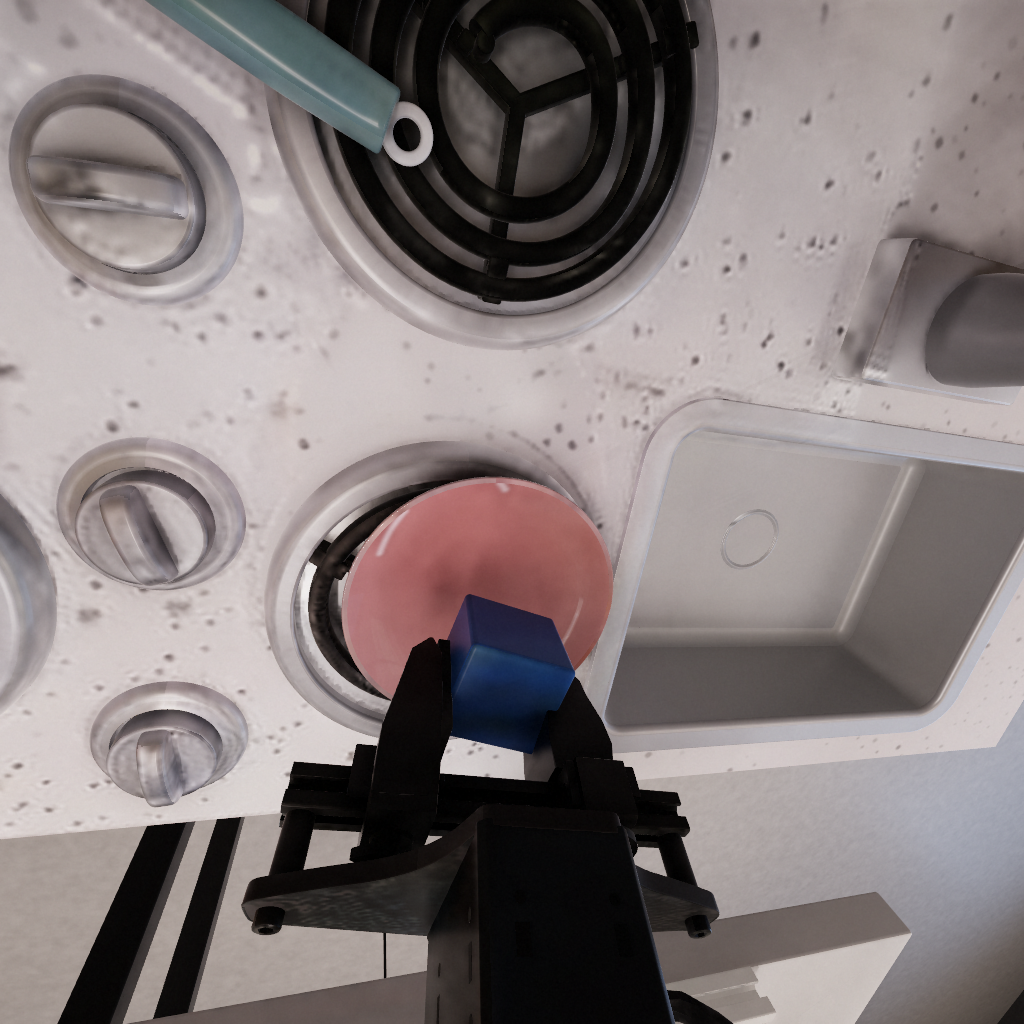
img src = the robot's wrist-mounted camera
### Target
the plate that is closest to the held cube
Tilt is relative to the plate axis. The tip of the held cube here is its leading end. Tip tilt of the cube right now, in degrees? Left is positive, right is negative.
-4°
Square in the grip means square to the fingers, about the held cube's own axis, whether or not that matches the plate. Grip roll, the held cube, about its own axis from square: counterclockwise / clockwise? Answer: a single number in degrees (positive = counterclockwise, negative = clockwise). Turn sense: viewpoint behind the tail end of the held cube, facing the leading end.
-8
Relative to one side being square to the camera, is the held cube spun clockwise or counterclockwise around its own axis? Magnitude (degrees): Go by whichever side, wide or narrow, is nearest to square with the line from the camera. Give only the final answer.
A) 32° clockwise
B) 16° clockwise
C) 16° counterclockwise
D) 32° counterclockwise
A
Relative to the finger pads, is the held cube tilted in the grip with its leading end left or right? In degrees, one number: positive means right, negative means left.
0
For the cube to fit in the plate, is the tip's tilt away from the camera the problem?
Yes
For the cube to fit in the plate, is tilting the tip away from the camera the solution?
No
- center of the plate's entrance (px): [485, 609]
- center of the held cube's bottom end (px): [494, 643]
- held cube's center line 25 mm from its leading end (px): [504, 693]
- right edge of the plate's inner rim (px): [605, 564]
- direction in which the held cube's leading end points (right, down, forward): [-0.14, -0.31, 0.94]
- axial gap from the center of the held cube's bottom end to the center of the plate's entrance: 19.1 mm
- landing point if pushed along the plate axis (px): [483, 611]
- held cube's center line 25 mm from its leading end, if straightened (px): [512, 696]
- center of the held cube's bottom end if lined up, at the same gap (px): [497, 640]
